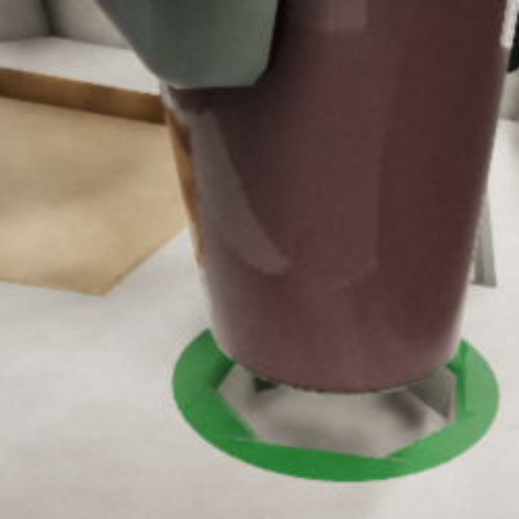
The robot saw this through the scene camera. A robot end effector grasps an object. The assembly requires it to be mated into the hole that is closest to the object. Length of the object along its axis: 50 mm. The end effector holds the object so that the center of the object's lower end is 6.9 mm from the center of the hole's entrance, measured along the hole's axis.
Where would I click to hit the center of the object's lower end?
x=340, y=331
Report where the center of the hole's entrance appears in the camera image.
x=346, y=371
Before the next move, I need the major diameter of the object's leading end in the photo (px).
245
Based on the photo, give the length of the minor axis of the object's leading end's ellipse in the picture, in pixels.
121
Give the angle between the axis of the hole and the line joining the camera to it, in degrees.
57
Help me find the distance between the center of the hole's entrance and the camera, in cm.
7.3 cm
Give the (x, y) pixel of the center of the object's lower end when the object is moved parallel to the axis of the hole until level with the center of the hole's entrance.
x=340, y=378
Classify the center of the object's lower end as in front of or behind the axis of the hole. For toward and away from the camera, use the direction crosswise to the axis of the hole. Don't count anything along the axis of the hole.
in front
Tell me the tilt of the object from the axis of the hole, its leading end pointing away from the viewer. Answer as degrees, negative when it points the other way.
0
